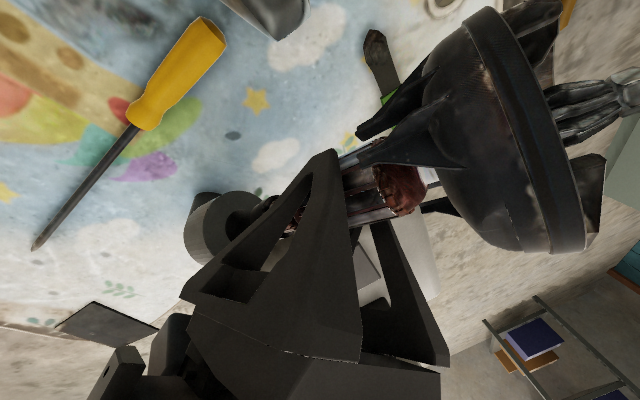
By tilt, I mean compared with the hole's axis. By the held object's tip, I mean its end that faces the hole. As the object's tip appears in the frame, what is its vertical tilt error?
Tip tilted down
